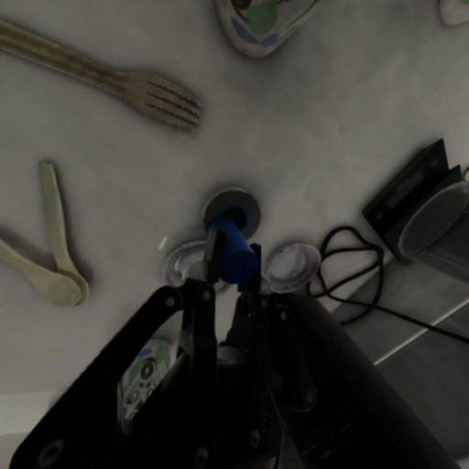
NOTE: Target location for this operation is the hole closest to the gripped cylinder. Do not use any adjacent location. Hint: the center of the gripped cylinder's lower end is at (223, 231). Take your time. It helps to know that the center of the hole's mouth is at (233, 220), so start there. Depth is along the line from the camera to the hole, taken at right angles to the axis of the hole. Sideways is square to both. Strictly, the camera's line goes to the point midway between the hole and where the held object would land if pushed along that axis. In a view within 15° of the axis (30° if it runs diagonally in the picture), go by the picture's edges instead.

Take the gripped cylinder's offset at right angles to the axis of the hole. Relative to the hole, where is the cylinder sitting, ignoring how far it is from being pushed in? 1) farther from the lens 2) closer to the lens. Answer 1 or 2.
1
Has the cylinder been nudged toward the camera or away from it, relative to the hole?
Away from it
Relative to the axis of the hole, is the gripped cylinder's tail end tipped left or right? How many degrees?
right, 1 deg
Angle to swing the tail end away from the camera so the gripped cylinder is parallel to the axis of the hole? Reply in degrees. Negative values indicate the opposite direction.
1
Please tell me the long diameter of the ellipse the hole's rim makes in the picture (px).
29 px
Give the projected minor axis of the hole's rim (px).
26 px
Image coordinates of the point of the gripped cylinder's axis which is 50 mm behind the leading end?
(235, 259)
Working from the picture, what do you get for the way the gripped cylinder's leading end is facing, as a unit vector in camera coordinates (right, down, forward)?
[-0.25, -0.43, 0.87]
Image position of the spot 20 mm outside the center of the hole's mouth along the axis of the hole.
(238, 228)
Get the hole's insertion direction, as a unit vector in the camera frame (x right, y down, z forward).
[-0.24, -0.45, 0.86]
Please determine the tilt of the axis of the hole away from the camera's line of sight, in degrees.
26 deg
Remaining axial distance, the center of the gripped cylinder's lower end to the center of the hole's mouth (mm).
4.4 mm
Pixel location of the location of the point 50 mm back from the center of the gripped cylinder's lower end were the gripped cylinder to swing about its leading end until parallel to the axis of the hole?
(234, 260)
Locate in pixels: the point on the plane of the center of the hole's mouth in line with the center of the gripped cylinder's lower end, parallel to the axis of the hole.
(222, 230)
